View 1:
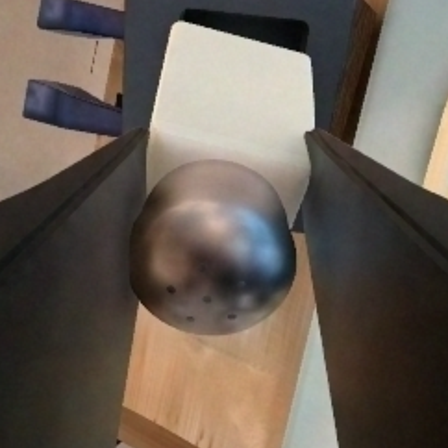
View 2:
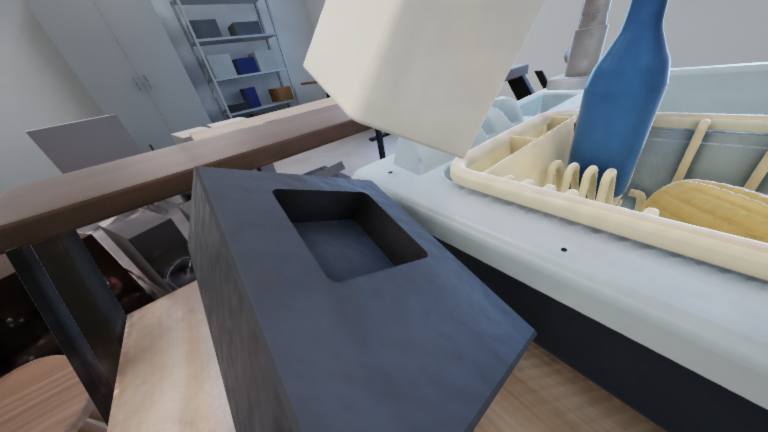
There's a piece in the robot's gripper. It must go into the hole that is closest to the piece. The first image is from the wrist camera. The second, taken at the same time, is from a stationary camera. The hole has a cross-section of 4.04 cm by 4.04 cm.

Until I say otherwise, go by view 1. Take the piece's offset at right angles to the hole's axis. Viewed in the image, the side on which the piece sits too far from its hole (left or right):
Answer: Left
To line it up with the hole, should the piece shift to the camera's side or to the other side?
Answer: the other side
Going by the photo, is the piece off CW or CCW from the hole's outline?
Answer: It's off 9° CW.
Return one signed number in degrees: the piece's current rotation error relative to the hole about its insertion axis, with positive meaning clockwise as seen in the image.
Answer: 9
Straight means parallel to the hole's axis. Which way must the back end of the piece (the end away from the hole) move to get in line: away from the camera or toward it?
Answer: Toward it
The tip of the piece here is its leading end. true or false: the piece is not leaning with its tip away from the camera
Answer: true
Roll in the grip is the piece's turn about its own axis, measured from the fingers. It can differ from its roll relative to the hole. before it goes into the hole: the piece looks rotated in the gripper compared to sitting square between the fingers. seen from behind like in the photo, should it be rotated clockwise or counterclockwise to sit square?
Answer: counterclockwise
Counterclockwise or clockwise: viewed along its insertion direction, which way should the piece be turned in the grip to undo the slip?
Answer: It should be turned counterclockwise in the grip.
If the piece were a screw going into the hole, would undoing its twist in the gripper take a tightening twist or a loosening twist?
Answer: It would take a loosening twist of 14 degrees.
